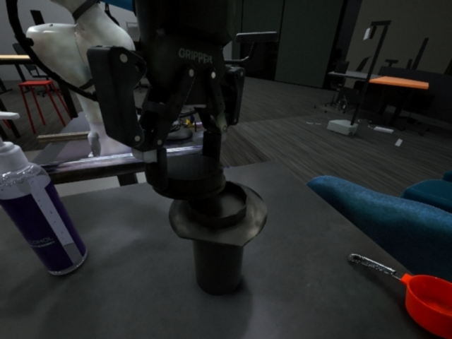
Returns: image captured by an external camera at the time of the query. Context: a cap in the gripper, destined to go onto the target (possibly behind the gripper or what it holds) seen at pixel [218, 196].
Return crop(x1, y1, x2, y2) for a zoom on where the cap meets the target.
crop(90, 130, 290, 330)
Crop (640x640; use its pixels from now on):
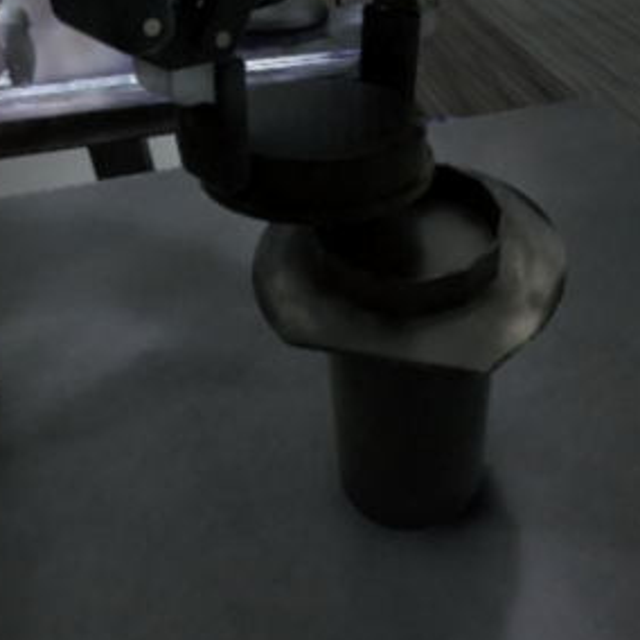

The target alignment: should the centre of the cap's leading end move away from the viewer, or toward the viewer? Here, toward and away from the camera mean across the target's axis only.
Toward

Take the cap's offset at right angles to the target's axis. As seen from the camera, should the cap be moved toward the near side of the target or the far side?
near

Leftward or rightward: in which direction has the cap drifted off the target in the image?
Leftward

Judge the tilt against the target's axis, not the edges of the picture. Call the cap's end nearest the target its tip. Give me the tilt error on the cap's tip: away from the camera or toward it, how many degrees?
Toward the camera, 7°

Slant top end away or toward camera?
toward

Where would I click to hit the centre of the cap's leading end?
[319, 165]

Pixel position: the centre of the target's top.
[410, 212]

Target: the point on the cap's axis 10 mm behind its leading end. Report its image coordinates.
[319, 137]

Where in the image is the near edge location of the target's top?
[420, 282]

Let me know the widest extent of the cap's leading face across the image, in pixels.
235 px

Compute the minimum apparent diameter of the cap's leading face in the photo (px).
106 px

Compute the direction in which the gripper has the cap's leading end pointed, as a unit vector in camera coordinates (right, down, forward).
[-0.07, 0.92, 0.39]

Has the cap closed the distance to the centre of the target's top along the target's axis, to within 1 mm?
No

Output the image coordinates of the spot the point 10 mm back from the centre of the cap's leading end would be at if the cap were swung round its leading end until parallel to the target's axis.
[317, 139]

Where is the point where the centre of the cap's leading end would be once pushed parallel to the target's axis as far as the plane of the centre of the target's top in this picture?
[322, 199]

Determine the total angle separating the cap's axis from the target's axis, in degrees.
8°
